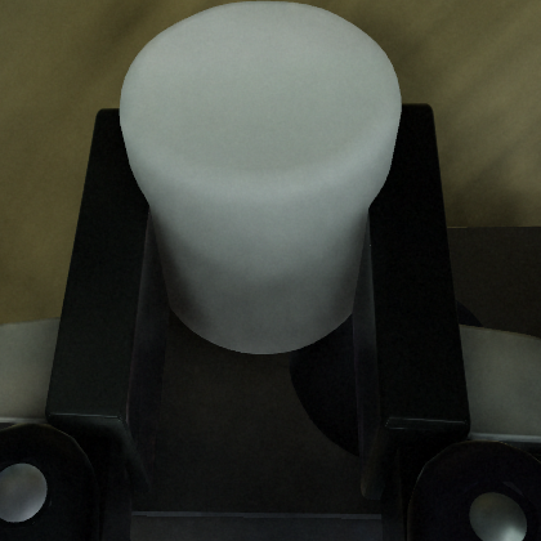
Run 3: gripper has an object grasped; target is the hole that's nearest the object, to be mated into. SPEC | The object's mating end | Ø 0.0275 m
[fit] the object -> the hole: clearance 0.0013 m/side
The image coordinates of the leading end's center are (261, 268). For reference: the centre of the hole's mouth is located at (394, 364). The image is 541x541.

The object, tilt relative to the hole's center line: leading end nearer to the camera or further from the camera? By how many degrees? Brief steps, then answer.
If it were straight, the object would be seen about 32° from end-on
It's seen about 34° from end-on
Its tail end leans 34 - 32 = 2° further from the camera, so its leading end points nearer to the camera
So: 2 degrees nearer
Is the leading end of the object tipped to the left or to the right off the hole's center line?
Right
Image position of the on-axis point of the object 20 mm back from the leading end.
(258, 164)
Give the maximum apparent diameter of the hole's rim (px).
219
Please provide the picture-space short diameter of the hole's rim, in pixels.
186
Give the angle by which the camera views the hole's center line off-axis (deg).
27
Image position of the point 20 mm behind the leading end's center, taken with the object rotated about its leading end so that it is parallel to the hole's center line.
(263, 171)
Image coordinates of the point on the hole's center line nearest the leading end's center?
(418, 293)
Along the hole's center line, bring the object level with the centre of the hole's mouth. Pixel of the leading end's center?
(259, 340)
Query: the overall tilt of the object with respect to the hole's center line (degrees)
3
